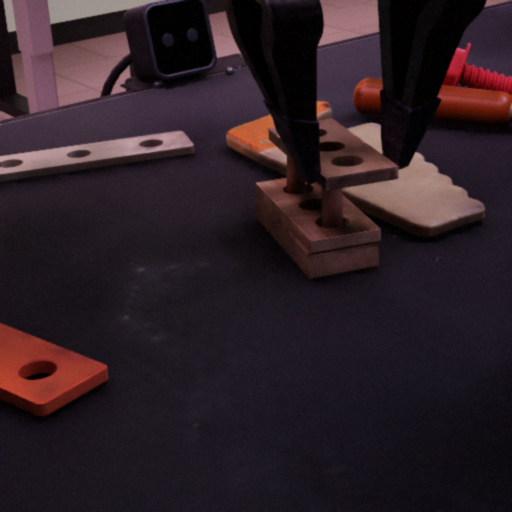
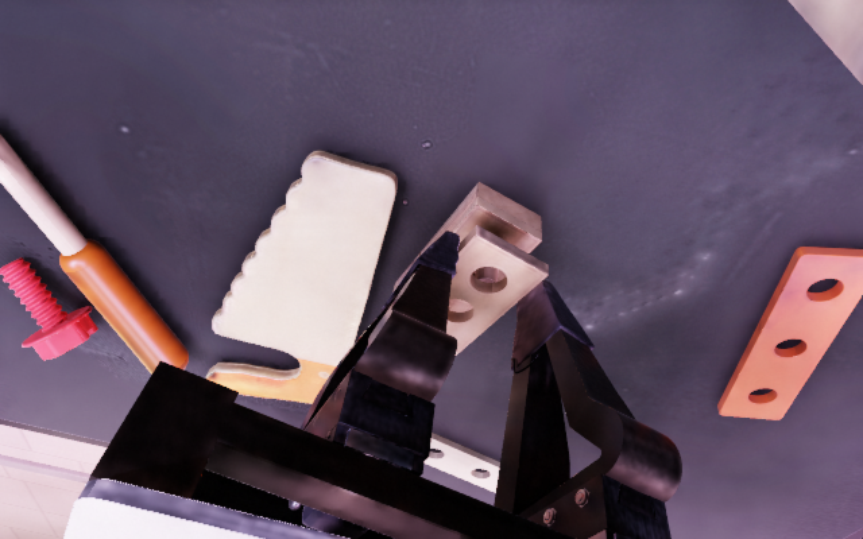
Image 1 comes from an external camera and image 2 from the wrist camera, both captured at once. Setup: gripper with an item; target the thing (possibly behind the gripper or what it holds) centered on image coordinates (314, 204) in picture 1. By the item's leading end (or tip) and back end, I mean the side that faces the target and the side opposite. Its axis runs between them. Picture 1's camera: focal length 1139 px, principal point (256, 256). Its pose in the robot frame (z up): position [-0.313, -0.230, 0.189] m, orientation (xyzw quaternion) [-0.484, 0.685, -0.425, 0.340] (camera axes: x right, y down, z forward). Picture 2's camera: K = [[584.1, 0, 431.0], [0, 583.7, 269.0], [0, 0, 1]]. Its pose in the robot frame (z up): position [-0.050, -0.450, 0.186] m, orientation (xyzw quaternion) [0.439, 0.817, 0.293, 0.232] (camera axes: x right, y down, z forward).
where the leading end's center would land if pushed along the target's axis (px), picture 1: (331, 209)
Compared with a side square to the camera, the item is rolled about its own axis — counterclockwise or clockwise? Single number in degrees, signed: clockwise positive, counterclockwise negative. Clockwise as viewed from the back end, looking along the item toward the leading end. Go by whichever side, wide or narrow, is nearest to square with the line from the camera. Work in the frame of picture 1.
-20
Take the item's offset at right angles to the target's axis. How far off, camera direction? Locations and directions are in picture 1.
6.2 mm too close to the camera.
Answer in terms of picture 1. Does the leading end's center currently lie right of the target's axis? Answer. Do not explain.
yes
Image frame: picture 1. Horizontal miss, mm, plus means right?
6.7 mm
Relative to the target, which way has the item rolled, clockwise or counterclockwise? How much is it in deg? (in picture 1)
clockwise, 1 deg
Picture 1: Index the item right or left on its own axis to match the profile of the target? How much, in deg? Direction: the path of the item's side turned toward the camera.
right, 1 deg
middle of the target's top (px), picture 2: (459, 277)
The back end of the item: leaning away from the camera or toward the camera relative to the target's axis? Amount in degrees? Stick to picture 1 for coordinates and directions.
away, 1 deg
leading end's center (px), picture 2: (456, 301)
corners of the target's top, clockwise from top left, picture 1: (254, 182), (318, 172), (382, 228), (309, 241)
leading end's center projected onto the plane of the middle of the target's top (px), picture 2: (461, 261)
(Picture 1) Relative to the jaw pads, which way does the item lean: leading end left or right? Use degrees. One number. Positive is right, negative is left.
1
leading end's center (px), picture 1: (329, 158)
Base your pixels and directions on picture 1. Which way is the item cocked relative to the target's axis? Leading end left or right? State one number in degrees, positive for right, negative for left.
0
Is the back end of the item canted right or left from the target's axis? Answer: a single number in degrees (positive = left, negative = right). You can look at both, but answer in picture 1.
0
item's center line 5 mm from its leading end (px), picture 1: (329, 146)
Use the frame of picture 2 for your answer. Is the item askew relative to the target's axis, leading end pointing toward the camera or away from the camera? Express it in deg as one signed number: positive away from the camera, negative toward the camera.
-1
